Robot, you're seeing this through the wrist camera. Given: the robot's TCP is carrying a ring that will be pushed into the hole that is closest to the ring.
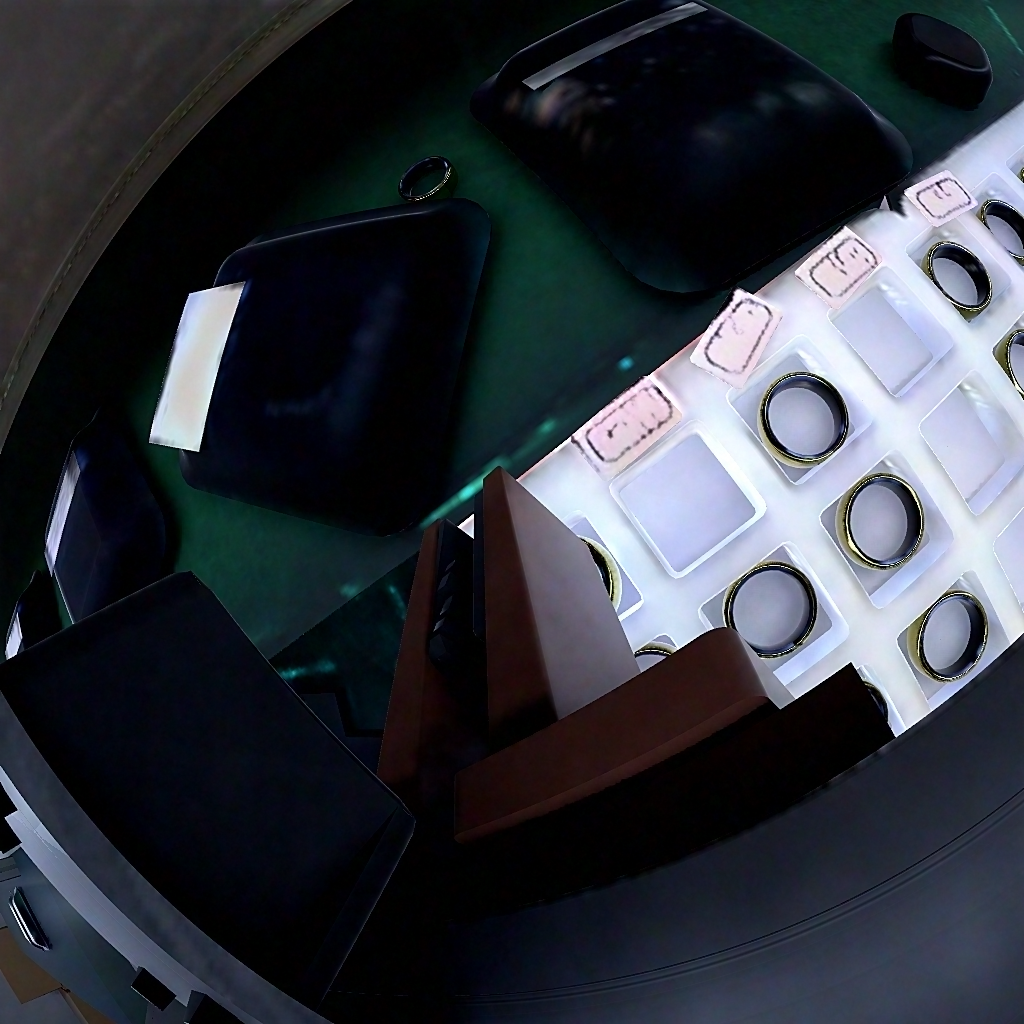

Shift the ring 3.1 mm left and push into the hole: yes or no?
No. Tilt the ring's rear end 7° right, pivoting on its leading end. Then make that move, and guide it straight in.
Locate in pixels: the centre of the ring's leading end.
(572, 587)
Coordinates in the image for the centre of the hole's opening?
(566, 587)
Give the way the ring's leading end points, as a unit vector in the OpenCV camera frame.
[0.46, 0.07, 0.89]
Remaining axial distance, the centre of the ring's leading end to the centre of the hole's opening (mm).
Can't tell exactly when looking along the axis: probably 0 to 9 mm. A side view would settle it.
